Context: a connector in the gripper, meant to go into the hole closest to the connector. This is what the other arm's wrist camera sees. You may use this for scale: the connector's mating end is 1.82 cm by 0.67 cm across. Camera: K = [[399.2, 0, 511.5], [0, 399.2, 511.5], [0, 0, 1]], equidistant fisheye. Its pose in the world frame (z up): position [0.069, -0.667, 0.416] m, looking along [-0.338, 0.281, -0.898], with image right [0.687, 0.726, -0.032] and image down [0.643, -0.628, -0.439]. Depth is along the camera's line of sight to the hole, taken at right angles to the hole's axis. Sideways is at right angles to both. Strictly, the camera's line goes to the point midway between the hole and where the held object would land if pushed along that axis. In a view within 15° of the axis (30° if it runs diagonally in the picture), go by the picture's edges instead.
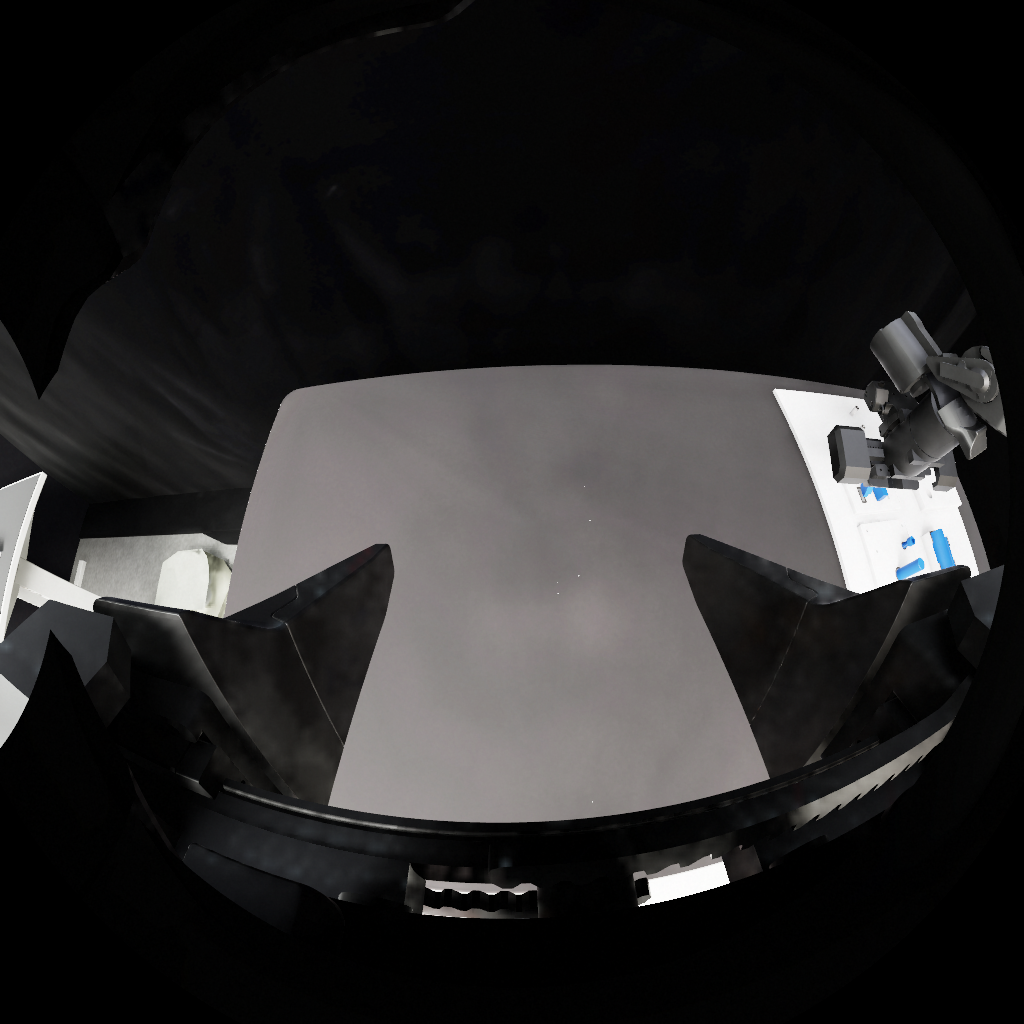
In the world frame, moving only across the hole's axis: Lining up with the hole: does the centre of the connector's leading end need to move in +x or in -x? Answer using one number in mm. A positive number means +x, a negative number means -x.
2

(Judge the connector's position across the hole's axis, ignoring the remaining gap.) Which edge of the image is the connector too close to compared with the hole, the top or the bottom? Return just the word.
top

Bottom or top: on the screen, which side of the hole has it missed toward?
top

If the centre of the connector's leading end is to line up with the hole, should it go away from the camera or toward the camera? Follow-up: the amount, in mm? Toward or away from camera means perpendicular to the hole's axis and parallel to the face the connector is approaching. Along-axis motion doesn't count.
Can't tell exactly from this view: probably between 3 mm toward and 8 mm away. I'd look again from closer, or from another side.

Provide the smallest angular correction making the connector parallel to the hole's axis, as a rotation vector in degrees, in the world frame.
[-8, 14, 0]

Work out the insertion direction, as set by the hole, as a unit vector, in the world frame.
[0.00, 0.00, -1.00]

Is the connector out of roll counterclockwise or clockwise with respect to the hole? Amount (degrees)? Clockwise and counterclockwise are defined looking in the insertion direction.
Unclear from this view: probably between 20° clockwise and 12° counterclockwise. I'd look again from closer, or from another side.

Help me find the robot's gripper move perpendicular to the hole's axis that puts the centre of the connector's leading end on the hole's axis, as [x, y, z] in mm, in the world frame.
[1.9, -2.0, 0.0]

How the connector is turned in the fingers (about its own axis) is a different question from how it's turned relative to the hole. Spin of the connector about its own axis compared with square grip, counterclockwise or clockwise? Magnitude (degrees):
Hard to tell from this view: probably between 18° clockwise and 14° counterclockwise. A closer look or another angle would help.

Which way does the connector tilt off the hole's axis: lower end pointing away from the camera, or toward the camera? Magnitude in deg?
12° away

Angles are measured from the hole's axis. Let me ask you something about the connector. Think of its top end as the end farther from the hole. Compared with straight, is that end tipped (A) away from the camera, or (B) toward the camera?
B

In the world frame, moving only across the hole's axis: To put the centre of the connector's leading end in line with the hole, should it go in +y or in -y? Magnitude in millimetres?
2 mm -y

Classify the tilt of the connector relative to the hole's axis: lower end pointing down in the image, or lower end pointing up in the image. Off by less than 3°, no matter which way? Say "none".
down

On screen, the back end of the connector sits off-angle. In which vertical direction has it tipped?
Up

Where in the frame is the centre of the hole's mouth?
(861, 494)

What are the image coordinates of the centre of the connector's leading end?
(863, 491)

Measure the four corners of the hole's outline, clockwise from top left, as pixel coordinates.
(857, 488), (860, 488), (865, 501), (862, 501)

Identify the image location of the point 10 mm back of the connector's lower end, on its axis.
(866, 487)

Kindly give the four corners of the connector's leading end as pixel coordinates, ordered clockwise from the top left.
(860, 485), (863, 485), (866, 497), (862, 496)

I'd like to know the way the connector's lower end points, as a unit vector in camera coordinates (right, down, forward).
[0.29, 0.49, 0.82]

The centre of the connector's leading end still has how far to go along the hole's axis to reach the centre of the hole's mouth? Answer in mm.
5 mm

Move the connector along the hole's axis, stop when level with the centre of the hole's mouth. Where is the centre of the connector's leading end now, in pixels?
(861, 493)
